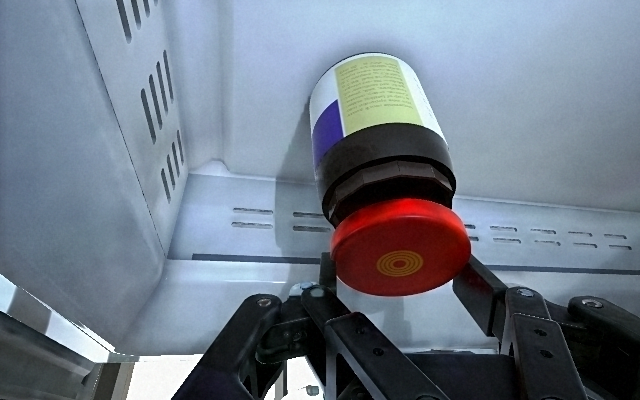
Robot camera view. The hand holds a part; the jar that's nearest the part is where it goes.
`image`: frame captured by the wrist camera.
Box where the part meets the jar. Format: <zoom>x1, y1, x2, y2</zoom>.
<zoom>260, 50, 510, 300</zoom>
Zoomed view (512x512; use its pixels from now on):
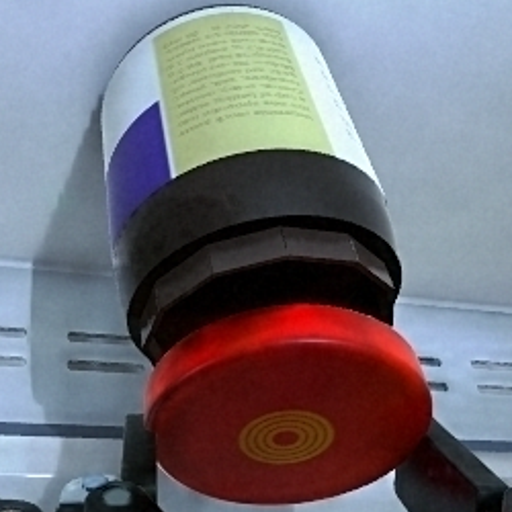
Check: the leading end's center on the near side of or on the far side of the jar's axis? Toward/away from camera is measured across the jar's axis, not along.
far side
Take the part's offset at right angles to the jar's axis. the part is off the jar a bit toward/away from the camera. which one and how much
away, 13.7 mm
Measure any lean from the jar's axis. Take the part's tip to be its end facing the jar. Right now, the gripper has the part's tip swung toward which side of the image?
Right
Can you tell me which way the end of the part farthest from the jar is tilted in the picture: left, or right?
Left
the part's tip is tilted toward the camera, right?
no
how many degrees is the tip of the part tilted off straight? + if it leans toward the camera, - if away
-10°
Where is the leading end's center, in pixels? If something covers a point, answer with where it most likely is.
(278, 399)
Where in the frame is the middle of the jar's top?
(267, 338)
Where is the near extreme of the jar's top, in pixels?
(250, 262)
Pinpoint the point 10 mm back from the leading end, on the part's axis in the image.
(285, 434)
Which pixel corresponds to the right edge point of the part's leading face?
(420, 375)
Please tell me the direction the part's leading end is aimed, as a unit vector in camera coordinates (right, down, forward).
[0.02, -0.70, 0.72]
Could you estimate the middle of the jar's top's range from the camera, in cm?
15.0 cm
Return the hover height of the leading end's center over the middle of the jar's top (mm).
8.8 mm
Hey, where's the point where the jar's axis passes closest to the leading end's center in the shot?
(275, 371)
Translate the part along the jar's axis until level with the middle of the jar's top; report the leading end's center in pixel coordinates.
(270, 367)
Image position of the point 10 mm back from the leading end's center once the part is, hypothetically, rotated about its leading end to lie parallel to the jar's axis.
(287, 438)
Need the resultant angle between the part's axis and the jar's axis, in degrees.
10 degrees
